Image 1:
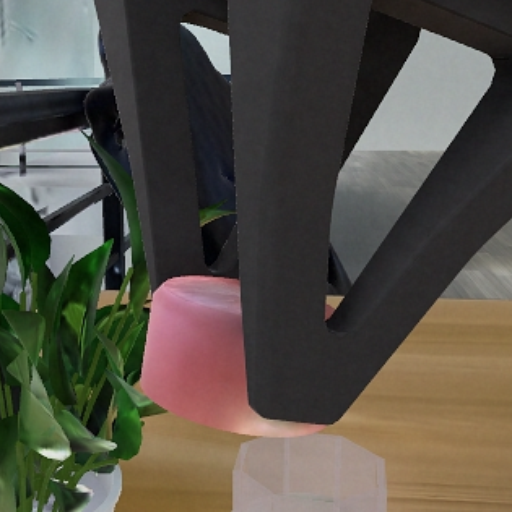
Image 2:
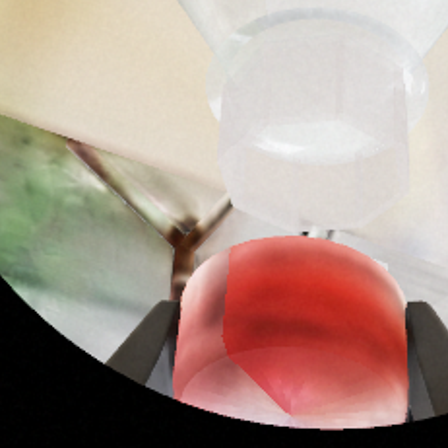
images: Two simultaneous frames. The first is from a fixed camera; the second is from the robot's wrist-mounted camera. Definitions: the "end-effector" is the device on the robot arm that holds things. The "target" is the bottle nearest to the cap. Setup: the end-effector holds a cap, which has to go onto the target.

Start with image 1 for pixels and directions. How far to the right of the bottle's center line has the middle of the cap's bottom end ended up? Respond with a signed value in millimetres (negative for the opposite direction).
-12.8
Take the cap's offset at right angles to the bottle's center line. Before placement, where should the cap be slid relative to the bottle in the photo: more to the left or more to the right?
It should be slid more to the right.
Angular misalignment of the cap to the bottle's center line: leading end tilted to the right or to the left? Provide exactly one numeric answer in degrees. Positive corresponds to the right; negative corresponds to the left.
-9.0
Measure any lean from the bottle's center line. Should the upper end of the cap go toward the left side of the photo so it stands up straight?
Yes
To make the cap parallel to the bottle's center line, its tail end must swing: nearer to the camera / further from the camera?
nearer
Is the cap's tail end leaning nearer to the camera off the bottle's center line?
no
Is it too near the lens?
Yes
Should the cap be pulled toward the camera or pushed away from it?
pushed
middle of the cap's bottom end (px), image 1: [234, 395]
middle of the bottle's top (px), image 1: [308, 464]
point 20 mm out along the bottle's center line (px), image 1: [311, 356]
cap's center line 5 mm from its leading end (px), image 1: [239, 367]
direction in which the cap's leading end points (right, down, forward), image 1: [-0.15, 0.98, 0.13]
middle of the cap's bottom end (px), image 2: [294, 316]
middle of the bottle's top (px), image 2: [314, 177]
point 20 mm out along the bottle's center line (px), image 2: [311, 303]
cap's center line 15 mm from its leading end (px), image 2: [291, 402]
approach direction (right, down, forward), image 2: [0.03, -0.88, 0.46]
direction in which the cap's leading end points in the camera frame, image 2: [0.03, -0.79, 0.61]
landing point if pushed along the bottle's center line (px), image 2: [296, 233]
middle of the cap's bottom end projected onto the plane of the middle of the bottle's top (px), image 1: [233, 473]
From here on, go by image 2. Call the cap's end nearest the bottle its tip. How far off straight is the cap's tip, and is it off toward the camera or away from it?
10.2°, away from the camera
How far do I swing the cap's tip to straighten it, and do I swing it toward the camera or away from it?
10.2°, toward the camera
